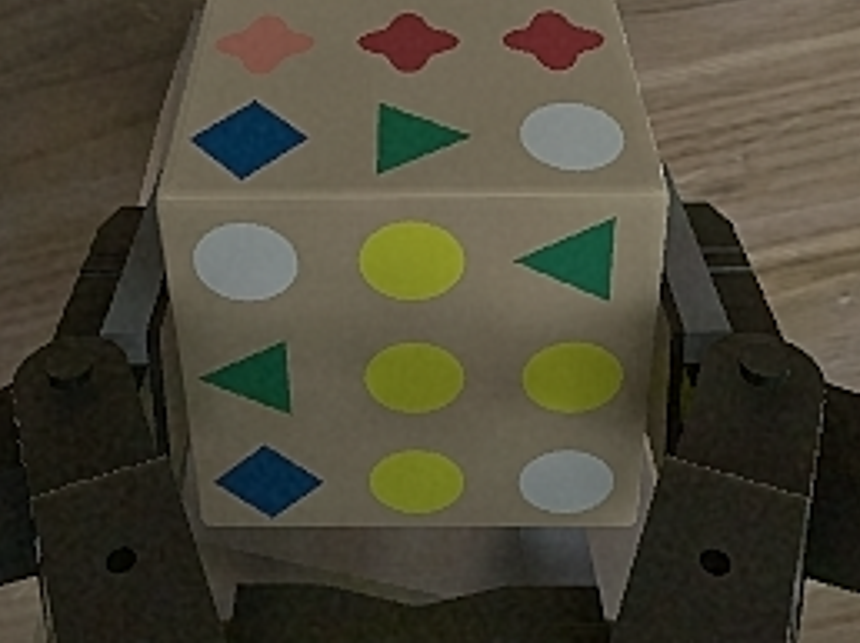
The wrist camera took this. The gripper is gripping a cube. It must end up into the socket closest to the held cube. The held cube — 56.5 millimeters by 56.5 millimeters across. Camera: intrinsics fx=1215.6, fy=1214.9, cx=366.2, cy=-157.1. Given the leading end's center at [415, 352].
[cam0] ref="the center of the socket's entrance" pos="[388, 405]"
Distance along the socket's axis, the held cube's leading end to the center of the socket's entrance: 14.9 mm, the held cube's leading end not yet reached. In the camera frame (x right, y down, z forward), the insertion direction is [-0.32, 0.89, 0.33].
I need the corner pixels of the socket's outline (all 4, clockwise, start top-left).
[219, 230], [538, 313], [607, 632], [176, 536]

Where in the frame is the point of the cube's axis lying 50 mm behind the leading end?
[409, 82]

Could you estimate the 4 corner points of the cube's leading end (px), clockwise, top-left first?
[249, 218], [579, 216], [637, 531], [201, 530]

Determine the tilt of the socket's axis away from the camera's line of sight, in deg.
48°

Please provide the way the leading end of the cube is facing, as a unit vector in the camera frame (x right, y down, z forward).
[0.03, 0.90, 0.44]

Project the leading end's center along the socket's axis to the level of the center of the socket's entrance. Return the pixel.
[383, 424]

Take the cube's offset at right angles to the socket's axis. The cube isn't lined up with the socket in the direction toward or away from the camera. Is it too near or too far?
Too near

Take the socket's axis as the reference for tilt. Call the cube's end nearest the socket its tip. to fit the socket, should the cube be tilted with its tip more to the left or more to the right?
left

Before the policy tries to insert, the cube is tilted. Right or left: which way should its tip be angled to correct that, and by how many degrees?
Left, 17 degrees

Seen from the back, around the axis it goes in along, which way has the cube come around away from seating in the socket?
Clockwise

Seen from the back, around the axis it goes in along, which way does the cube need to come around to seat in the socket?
Counterclockwise

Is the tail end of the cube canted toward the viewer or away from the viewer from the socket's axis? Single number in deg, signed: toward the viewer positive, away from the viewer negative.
+13

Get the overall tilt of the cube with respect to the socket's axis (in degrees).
21°
